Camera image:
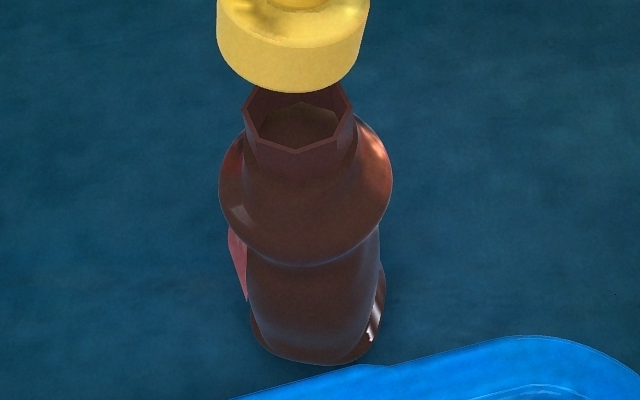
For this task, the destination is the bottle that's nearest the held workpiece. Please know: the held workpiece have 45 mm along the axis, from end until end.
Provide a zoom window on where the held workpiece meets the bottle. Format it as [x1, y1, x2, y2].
[180, 0, 410, 230]
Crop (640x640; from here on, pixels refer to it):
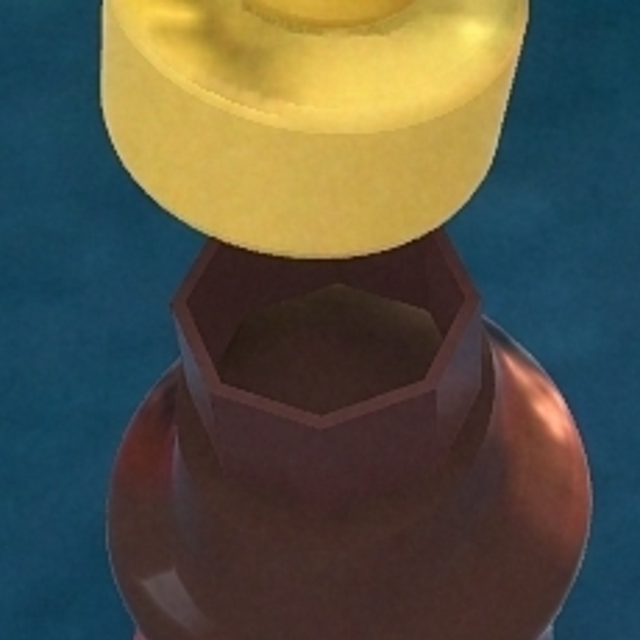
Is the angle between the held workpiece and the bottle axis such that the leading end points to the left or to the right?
left
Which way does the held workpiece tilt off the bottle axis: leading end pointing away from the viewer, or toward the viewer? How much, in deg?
toward, 1°
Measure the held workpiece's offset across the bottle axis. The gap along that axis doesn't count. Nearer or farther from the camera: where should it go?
nearer
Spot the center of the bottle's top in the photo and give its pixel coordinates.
[326, 298]
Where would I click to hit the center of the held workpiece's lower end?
[300, 116]
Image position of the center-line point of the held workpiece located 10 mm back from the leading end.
[311, 33]
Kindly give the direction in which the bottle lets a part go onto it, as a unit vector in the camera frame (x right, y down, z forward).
[0.04, 0.50, 0.86]
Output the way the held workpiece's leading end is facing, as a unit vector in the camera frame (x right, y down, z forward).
[-0.13, 0.53, 0.84]
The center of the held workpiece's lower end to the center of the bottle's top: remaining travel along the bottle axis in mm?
19.4 mm
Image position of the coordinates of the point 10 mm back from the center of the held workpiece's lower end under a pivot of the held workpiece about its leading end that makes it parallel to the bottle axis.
[291, 35]
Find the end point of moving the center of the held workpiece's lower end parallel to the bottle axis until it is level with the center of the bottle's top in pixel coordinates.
[316, 252]
